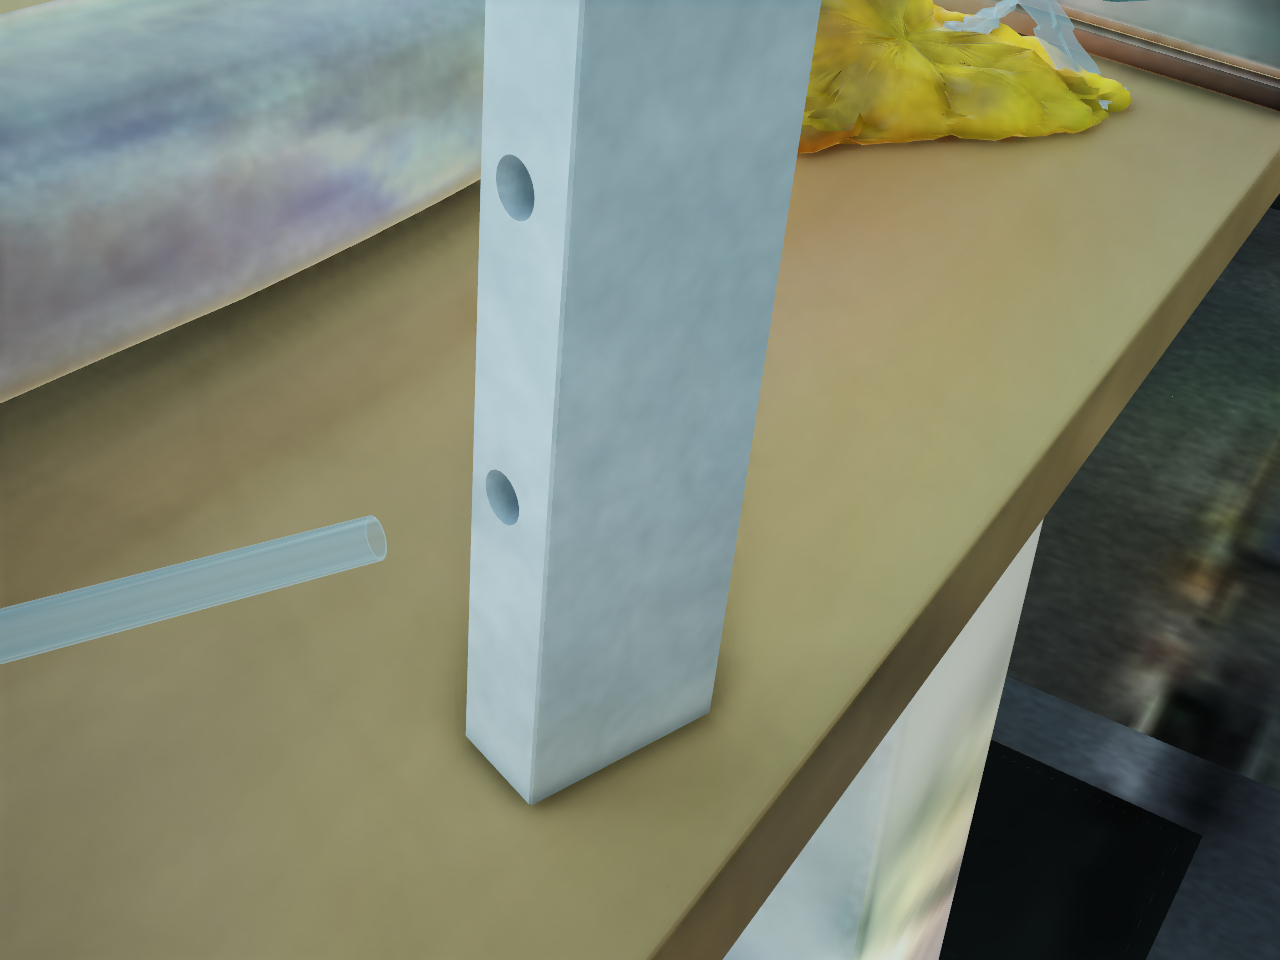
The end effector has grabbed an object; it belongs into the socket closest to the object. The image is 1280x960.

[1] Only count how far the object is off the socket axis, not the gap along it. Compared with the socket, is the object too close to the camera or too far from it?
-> Too far

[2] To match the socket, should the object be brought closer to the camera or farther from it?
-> Closer

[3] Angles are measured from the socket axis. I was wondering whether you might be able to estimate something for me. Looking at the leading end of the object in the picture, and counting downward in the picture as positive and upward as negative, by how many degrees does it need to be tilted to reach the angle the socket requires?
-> -5.5°

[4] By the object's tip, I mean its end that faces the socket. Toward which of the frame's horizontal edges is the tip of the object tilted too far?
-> Toward the bottom edge

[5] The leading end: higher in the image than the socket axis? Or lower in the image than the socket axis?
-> higher

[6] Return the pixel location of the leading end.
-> (375, 537)

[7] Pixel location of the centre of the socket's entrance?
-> (502, 497)

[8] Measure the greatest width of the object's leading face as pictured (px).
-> 46 px

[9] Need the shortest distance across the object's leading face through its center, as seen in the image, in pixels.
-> 19 px

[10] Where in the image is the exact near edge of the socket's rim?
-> (515, 492)

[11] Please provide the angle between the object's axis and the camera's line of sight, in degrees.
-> 66.3°

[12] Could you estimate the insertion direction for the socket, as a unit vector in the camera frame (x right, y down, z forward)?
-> [0.78, -0.31, 0.55]

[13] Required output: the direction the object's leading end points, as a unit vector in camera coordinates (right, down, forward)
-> [0.80, -0.21, 0.56]

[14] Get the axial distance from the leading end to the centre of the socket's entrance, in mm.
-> 18.8 mm

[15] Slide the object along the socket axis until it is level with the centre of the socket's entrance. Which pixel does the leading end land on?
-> (493, 493)

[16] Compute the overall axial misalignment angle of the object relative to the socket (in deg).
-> 5.5°
